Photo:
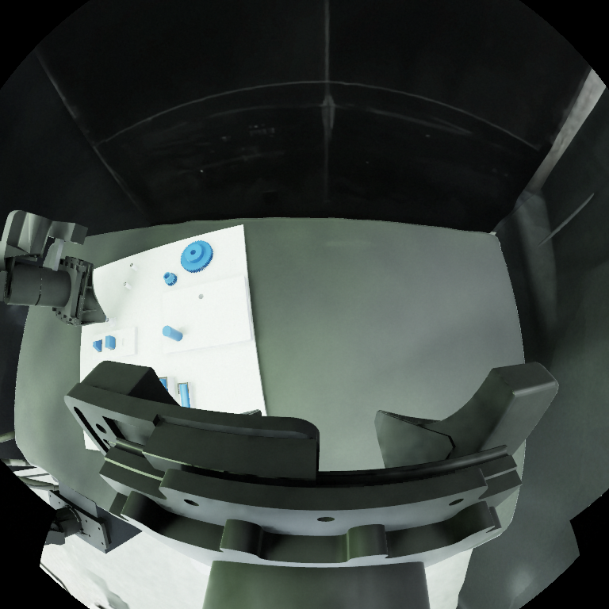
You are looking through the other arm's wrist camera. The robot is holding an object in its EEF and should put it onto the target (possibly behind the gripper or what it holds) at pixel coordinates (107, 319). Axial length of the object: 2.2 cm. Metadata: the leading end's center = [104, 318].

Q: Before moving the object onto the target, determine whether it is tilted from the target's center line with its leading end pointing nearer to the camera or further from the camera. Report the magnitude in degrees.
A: Can't tell exactly from this view: somewhere between 12 degrees nearer and 31 degrees further. I'd look again from closer, or from another side.
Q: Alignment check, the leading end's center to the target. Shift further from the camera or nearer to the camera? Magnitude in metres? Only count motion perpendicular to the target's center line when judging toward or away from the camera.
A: Hard to tell from this view: somewhere between 0.007 m nearer and 0.006 m further. I'd look again from closer, or from another side.
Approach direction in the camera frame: [0.04, 0.33, 0.94]
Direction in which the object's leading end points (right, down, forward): [0.05, 0.32, 0.95]
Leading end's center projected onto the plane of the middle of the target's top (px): [106, 319]
